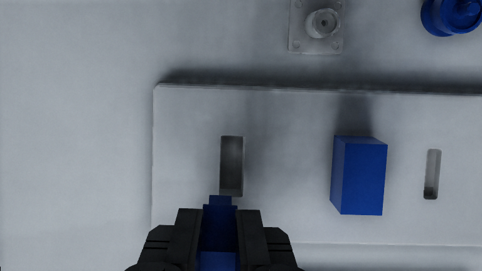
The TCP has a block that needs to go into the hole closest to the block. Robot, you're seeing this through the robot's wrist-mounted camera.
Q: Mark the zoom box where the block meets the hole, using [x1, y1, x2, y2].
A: [150, 41, 380, 271]
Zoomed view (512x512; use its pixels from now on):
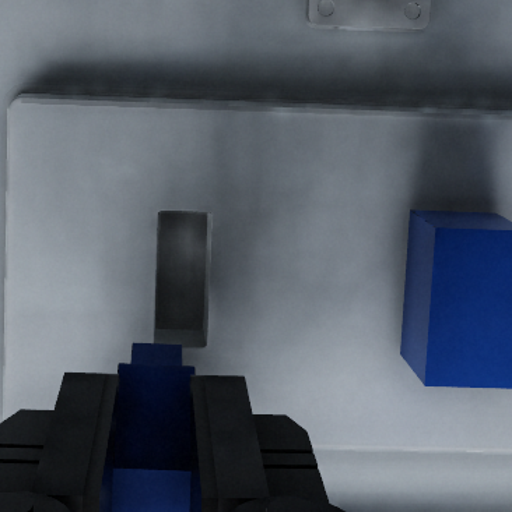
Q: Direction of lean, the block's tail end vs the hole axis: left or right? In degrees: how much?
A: left, 1.4°
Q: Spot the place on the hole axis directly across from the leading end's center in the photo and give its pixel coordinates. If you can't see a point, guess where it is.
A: (183, 291)
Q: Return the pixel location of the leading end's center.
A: (154, 405)
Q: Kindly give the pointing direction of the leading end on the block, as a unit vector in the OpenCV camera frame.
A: [-0.02, -0.31, 0.95]
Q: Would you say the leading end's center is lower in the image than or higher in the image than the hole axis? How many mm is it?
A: lower, 15.9 mm
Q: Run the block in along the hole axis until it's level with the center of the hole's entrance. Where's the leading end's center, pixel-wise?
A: (153, 389)
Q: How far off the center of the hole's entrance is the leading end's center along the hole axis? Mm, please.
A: Unclear from nearly end-on: about 3 to 21 mm. A look from the side would settle it.
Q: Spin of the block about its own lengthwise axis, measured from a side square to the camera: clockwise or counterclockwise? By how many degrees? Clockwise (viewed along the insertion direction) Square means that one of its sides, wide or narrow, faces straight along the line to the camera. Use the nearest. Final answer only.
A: clockwise, 0.8°
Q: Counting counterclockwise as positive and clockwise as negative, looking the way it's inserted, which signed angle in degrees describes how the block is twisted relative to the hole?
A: -1.9°
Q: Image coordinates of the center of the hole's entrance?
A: (182, 280)
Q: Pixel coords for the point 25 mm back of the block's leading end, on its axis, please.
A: (150, 503)
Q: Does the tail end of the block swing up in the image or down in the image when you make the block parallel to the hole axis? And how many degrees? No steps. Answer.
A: up, 9.9°
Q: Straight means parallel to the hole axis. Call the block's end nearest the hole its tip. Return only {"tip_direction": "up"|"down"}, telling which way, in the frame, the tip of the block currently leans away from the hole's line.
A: {"tip_direction": "up"}
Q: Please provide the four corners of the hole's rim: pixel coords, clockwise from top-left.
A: (156, 212), (209, 213), (207, 346), (154, 346)
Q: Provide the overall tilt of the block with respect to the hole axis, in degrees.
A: 9.9°
